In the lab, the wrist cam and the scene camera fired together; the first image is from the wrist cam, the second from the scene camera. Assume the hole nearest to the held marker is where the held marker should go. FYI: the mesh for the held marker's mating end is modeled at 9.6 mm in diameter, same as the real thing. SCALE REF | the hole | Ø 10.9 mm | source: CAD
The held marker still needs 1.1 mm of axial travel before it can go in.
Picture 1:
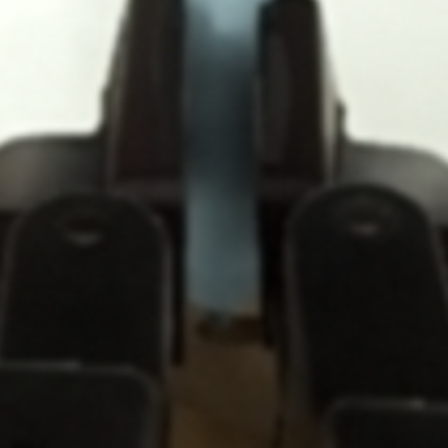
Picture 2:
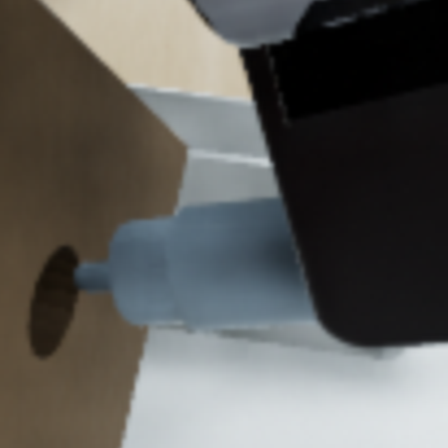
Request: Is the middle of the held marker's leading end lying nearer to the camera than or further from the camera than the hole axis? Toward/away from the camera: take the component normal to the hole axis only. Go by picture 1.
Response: Nearer
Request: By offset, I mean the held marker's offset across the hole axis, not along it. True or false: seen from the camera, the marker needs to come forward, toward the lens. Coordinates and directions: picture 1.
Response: False
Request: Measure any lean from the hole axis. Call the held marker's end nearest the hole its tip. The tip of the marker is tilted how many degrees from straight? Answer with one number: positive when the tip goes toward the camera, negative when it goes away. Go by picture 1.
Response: -21°
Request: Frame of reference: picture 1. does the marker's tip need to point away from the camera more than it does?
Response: no
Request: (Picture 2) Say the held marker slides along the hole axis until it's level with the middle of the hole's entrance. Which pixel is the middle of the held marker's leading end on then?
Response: (64, 276)
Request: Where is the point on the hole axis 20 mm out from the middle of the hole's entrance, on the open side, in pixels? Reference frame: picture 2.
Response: (257, 351)
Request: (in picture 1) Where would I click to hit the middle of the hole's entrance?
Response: (236, 329)
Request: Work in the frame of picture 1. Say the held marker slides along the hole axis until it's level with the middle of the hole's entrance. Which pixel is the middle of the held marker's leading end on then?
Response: (219, 333)
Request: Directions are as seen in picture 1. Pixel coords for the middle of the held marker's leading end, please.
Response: (219, 325)
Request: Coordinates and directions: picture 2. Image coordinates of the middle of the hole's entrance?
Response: (55, 302)
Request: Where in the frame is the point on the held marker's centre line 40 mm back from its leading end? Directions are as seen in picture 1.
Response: (226, 48)
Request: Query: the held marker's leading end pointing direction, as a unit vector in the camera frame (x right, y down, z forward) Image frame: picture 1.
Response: [-0.04, 0.80, 0.60]
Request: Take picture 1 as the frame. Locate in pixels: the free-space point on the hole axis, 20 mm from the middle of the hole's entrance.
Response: (237, 177)
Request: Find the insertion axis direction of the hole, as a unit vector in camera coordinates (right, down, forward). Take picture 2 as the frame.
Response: [-0.97, -0.23, 0.12]
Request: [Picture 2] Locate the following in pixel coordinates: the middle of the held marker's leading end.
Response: (75, 278)
